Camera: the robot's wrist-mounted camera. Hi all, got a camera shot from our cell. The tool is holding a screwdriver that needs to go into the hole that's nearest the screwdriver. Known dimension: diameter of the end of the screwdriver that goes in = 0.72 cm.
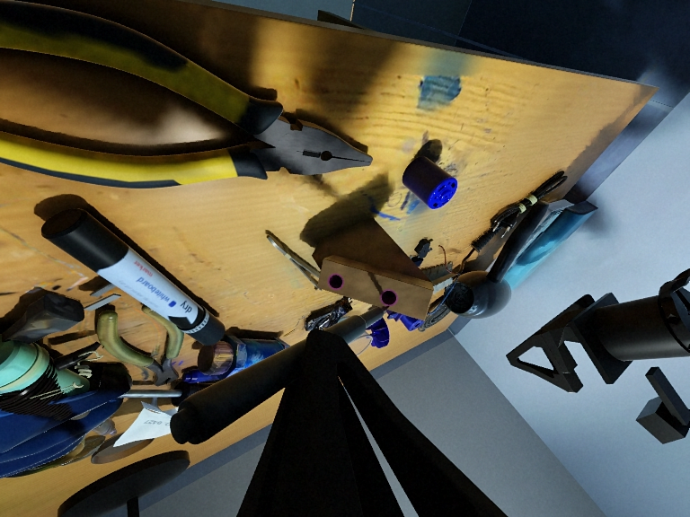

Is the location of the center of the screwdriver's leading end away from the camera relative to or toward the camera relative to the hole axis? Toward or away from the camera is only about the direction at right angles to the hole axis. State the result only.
Away

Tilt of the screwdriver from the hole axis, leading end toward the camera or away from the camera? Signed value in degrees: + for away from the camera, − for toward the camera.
1

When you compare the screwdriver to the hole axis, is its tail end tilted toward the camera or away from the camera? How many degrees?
Toward, 1 degree

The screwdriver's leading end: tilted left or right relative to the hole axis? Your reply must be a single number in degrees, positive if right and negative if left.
14

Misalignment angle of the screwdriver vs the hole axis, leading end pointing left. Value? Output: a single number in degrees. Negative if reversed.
-14
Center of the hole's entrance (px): [388, 297]
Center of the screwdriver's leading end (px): [388, 307]
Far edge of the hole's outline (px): [386, 304]
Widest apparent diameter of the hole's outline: 15 px
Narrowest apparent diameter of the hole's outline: 14 px
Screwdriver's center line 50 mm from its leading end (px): [354, 326]
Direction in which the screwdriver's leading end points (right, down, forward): [0.47, -0.03, 0.88]
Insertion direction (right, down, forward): [0.25, -0.13, 0.96]
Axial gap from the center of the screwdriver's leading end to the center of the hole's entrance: 2 mm
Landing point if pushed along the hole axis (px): [388, 306]
